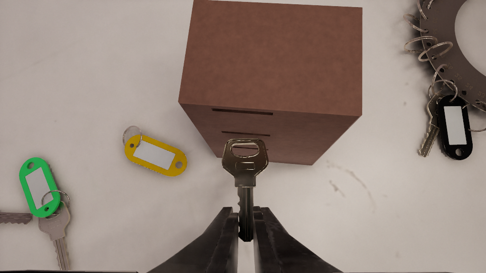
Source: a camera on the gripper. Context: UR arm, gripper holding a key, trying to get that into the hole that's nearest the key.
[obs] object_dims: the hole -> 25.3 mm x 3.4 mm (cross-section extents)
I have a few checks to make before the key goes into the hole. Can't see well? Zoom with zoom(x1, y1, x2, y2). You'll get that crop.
zoom(150, 100, 320, 270)
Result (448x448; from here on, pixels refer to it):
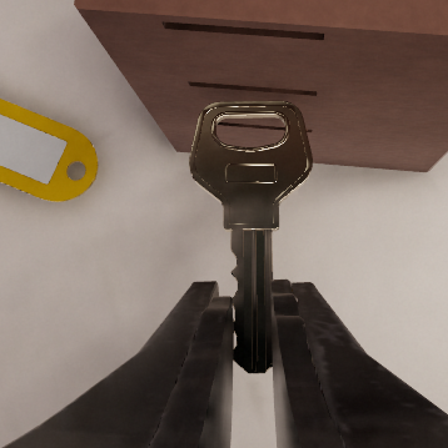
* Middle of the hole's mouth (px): [252, 88]
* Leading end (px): [250, 102]
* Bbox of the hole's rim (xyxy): [187, 81, 317, 95]
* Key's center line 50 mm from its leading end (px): [252, 366]
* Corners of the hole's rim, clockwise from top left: [187, 81], [317, 91], [316, 95], [189, 86]
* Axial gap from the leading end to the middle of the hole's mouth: 2 mm
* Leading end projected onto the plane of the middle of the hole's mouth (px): [251, 90]
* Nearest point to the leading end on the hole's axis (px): [251, 100]
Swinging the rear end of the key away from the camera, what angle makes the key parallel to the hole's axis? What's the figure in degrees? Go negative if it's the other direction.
8.8
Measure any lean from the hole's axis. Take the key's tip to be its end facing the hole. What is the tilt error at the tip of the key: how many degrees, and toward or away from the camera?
8.8° away from the camera
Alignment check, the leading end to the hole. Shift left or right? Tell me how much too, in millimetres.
0 mm
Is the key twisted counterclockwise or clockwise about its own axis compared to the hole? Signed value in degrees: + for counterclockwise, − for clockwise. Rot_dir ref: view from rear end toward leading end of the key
-0.7
